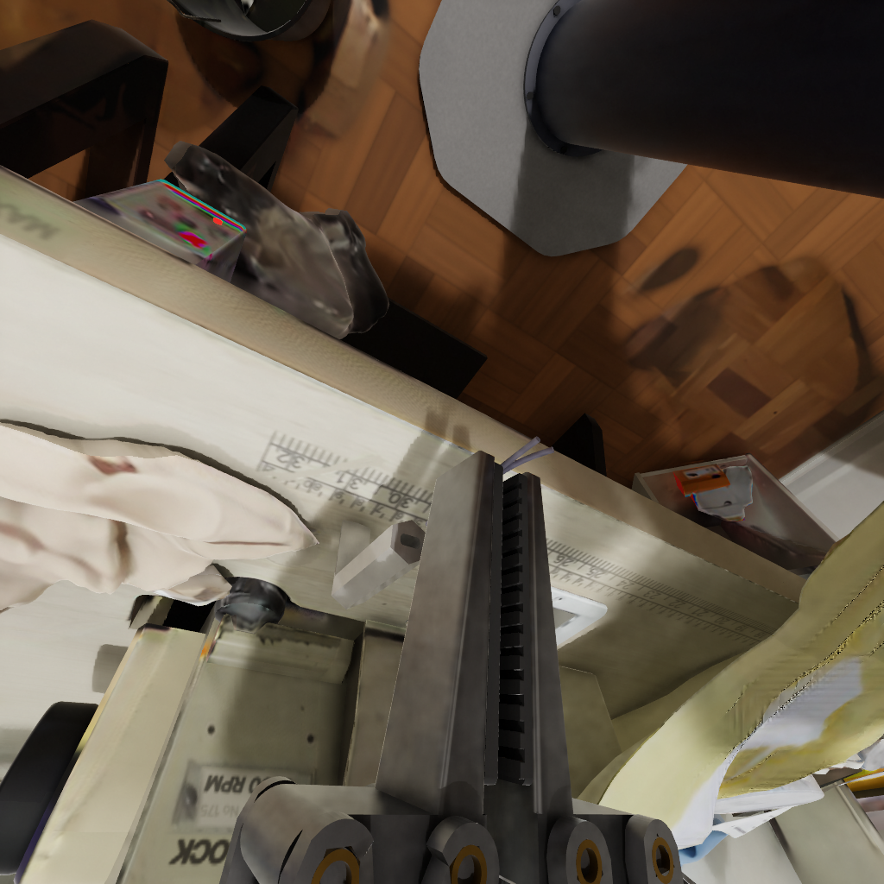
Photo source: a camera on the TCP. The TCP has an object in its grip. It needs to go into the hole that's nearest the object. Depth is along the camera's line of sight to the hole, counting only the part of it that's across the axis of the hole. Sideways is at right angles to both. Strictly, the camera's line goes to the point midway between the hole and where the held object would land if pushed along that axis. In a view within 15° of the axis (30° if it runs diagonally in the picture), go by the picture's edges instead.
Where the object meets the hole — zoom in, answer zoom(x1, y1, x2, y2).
zoom(380, 490, 480, 590)
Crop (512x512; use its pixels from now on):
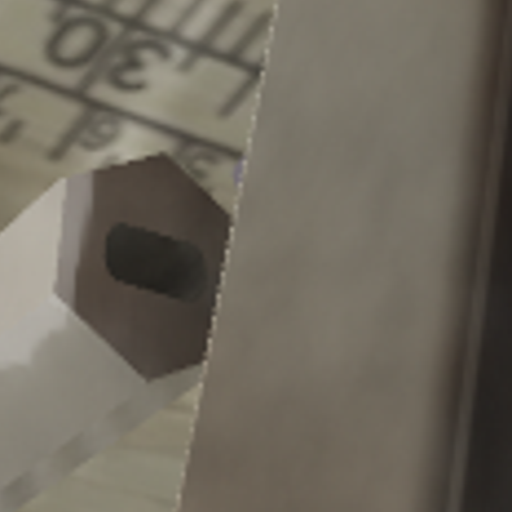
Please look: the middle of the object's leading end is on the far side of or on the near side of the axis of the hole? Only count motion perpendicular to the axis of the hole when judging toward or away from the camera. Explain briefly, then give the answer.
Leading end at [250, 193], hole at [156, 262]
Gap along the axis ≈ 8.6 mm
Pushed straight in, it lands at [181, 247]
Its miss has a component of 29.4 px to the far side
Scale that way ≈ 12.73 px/mm
Offset = 29.4 / 12.73 = 2.3 mm
So: far side
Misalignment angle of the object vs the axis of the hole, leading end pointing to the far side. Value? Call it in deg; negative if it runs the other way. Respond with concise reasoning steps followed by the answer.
If it were straight, the object would be seen about 40° from end-on
It's seen about 41° from end-on
Its rear end leans 41 - 40 = 1° to the far side, so its leading end points to the near side
So: -1
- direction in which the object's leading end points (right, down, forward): [-0.54, 0.54, 0.64]
